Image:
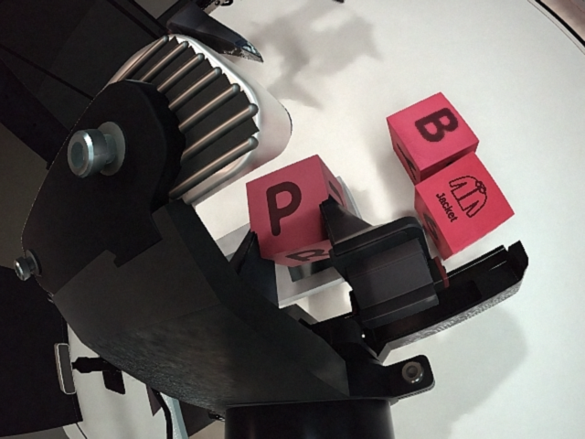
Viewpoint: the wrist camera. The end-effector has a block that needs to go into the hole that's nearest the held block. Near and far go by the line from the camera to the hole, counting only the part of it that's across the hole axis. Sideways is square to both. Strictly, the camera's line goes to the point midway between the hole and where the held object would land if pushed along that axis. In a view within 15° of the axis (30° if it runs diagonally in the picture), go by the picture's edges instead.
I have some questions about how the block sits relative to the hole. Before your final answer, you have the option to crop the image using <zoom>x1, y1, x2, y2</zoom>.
<zoom>240, 120, 430, 310</zoom>
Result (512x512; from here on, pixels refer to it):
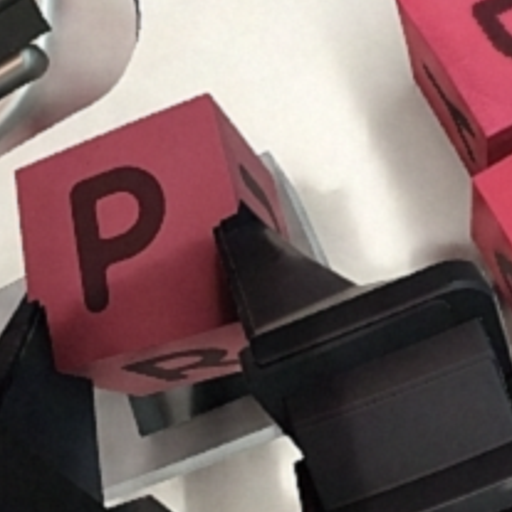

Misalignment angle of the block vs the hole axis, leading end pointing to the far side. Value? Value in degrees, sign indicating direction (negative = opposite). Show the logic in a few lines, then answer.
Leading end at (207,286)
30 mm back along its center line: (160,257)
If it were straight, that would be at (161,256)
The difference has a component of 0.2 px to the far side
At about 3.86 px/mm, that's 0.2 / 3.86 = 0.1 mm
Its back end leans asin(0.1 / 30) = 0° that way
So: 0

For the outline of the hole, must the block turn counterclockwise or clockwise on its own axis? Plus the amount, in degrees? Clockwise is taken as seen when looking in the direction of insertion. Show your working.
Across its leading end, its midline runs from (125,310) to (295,259)
Matched to the hole, that would run from (128,322) to (290,246)
So it's rolled about 9° clockwise
So: Counterclockwise, 9 degrees

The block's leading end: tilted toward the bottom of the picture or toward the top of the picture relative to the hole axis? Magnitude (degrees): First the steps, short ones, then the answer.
Leading end at (207,286)
30 mm back along its center line: (160,257)
If it were straight, that would be at (161,256)
The difference has a component of 0.3 px toward the bottom of the picture
At about 4.38 px/mm, that's 0.3 / 4.38 = 0.1 mm
Its back end leans asin(0.1 / 30) = 0° that way
So: 0 degrees

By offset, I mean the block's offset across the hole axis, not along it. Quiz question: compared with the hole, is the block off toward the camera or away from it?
Toward it

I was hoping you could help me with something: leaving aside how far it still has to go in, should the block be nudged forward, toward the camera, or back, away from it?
back

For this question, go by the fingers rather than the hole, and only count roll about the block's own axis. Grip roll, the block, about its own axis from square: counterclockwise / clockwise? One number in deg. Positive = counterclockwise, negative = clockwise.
-8

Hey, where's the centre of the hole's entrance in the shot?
(192,320)

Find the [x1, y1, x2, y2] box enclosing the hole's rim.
[91, 203, 309, 438]

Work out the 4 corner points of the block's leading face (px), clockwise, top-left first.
(112,230), (272,174), (317,351), (139,396)

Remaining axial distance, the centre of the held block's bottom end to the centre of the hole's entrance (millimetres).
8.9 mm

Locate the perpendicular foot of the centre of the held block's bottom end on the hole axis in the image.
(180,314)

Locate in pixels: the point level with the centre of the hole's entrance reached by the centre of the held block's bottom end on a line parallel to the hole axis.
(218,293)
